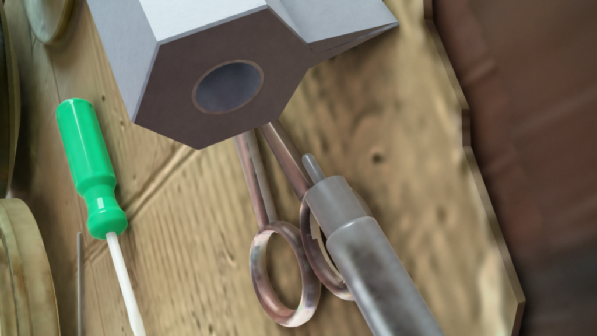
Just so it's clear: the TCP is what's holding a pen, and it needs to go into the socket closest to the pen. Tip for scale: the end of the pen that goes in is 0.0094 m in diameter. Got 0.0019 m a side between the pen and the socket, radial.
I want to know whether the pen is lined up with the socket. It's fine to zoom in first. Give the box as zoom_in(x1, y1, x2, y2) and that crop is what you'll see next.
zoom_in(110, 0, 430, 320)
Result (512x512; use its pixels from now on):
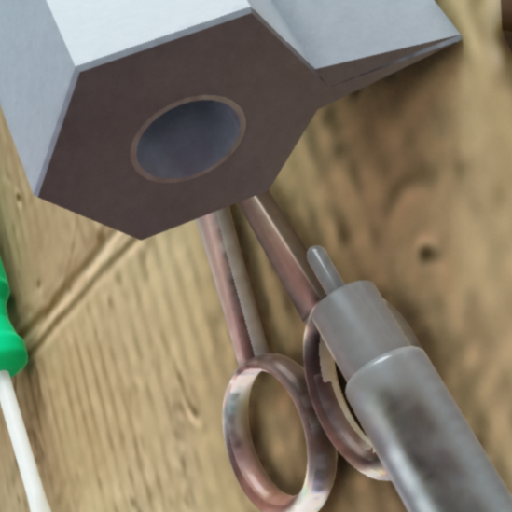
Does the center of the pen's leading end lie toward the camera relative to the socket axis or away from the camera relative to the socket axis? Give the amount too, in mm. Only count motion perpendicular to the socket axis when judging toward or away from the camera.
away, 3.1 mm
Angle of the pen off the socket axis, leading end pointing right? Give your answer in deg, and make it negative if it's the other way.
-1
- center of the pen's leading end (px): [312, 247]
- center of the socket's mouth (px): [189, 141]
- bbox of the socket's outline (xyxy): [136, 100, 239, 178]
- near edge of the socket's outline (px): [170, 109]
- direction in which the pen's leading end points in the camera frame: [-0.43, -0.78, 0.45]
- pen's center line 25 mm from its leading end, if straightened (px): [419, 443]
